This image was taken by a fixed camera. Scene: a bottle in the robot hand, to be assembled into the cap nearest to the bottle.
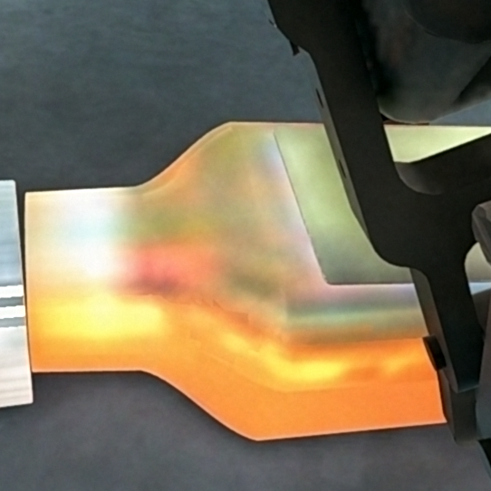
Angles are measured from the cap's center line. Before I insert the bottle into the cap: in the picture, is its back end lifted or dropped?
Dropped

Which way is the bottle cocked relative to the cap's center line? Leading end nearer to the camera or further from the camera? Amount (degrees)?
further, 2 deg
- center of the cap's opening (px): [23, 291]
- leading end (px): [29, 282]
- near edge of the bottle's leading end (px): [25, 281]
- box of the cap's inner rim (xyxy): [15, 191, 31, 393]
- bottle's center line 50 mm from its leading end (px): [284, 272]
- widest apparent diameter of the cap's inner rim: 203 px
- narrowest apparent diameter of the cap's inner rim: 2 px
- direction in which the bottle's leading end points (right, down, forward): [-0.97, 0.03, -0.23]
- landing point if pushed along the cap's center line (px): [22, 282]
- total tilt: 4 deg
